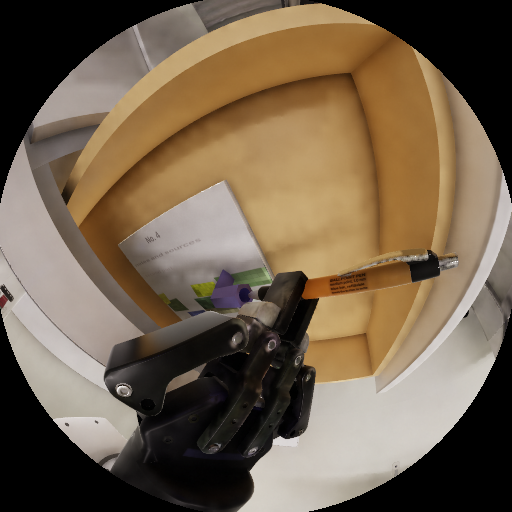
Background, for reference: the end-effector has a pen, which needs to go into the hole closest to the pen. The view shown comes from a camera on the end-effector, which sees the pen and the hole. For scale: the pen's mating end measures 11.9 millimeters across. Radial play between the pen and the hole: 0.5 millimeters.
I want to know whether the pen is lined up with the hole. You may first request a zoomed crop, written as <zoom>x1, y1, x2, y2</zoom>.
<zoom>190, 250, 290, 350</zoom>
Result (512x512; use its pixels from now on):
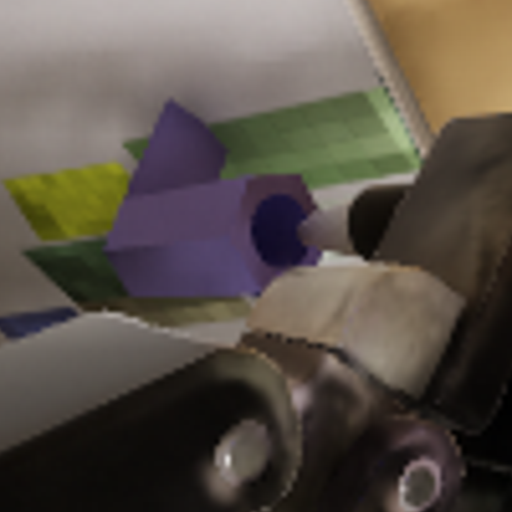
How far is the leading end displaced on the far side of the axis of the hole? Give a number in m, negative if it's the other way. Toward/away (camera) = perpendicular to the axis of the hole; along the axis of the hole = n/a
-0.0028
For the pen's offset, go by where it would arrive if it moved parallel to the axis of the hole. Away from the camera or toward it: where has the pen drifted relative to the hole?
Toward it
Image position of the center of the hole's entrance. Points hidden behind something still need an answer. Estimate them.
(281, 232)
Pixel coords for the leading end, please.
(305, 232)
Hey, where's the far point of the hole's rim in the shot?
(310, 228)
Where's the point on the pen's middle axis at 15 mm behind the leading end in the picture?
(368, 226)
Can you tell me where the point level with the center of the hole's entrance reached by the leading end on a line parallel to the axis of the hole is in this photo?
(269, 236)
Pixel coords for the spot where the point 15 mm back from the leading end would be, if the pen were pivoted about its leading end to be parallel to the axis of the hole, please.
(373, 223)
